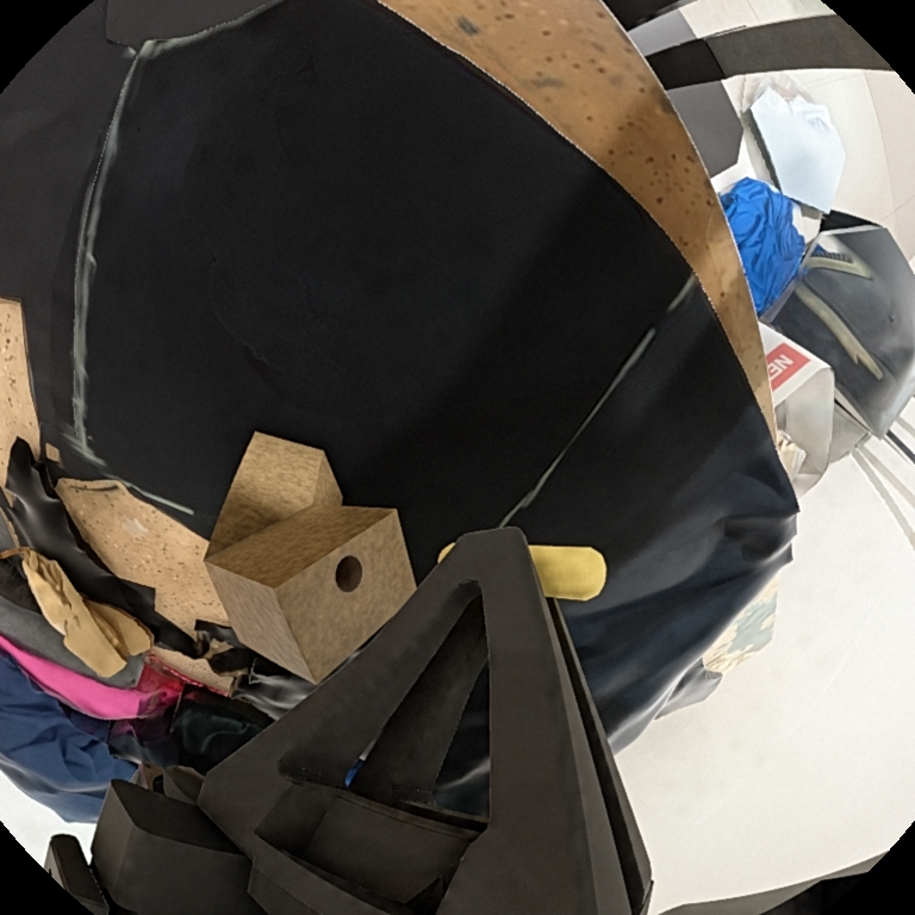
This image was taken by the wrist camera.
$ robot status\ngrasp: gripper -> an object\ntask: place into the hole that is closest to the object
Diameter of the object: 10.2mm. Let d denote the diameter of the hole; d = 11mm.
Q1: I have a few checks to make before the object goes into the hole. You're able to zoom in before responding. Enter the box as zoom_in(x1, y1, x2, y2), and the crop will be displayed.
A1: zoom_in(210, 370, 610, 770)
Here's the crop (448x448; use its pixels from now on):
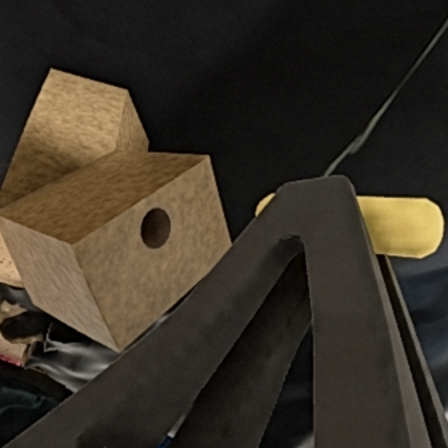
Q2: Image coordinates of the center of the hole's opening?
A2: (156, 228)
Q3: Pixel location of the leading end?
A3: (263, 214)
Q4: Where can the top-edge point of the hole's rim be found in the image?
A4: (159, 207)
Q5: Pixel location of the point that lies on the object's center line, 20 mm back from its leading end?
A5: (344, 222)
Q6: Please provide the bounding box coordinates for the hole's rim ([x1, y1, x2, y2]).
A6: [140, 207, 170, 249]
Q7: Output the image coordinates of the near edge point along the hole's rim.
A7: (140, 226)
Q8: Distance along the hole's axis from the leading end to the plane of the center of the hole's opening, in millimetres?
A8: 32 mm
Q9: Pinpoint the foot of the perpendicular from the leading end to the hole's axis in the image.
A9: (260, 248)
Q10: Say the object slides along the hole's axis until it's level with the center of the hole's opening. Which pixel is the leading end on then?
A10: (159, 200)
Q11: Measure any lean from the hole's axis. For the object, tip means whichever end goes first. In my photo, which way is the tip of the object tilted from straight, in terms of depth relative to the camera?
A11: Away from the camera
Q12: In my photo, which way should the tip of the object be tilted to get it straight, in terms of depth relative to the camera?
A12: Toward the camera
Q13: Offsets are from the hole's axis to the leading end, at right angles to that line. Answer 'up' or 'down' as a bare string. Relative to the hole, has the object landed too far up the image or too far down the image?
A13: up
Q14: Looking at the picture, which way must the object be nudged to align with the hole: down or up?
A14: Down
